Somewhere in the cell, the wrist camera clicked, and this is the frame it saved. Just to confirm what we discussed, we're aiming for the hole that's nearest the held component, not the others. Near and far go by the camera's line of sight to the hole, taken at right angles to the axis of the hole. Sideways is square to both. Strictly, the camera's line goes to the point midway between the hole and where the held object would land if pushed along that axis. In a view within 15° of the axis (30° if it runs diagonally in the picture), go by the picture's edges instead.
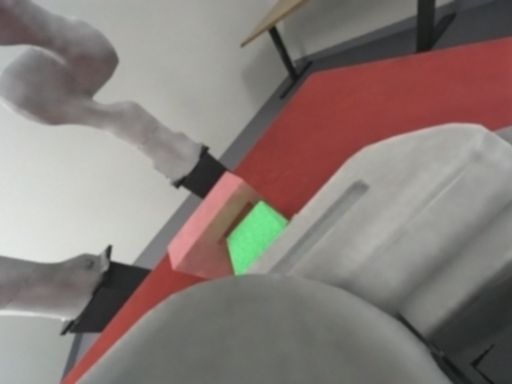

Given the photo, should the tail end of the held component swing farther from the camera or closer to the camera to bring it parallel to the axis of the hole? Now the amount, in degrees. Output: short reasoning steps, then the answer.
Leading end at (260, 231)
20 mm back along its center line: (267, 242)
If it were straight, that would be at (271, 240)
The difference has a component of 1.8 px closer to the camera
At about 0.6 px/mm, that's 1.8 / 0.6 = 3.0 mm
Its tail end leans asin(3.0 / 20) = 9° that way, so its leading end points farther from the camera
Final answer: Farther, 9°
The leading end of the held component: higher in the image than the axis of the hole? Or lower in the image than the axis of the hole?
Higher
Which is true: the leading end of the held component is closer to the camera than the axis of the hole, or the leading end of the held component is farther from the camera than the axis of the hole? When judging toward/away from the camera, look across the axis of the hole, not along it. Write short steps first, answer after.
Leading end at (260, 231), hole at (249, 230)
Gap along the axis ≈ 10.8 mm
Pushed straight in, it lands at (255, 226)
Its miss has a component of 1.9 px farther from the camera
Scale that way ≈ 0.59 px/mm
Offset = 1.9 / 0.59 = 3.2 mm
Final answer: Farther
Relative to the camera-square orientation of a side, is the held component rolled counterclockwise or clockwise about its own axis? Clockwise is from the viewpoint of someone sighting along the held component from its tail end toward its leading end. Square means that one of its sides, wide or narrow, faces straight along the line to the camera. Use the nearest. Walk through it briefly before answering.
Across its leading end, its midline runs from (244, 248) to (277, 213)
Square to the camera, that would run from (239, 244) to (281, 218)
So it's rolled about 21° counterclockwise
Final answer: Counterclockwise
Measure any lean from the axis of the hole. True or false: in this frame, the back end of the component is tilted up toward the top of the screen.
False
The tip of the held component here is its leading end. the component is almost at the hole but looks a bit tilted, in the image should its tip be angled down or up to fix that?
its tip should be angled down.
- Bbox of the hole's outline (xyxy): [216, 199, 276, 257]
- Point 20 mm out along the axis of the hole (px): (259, 240)
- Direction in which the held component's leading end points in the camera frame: [-0.31, -0.38, 0.87]
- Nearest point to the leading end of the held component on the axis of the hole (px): (254, 235)
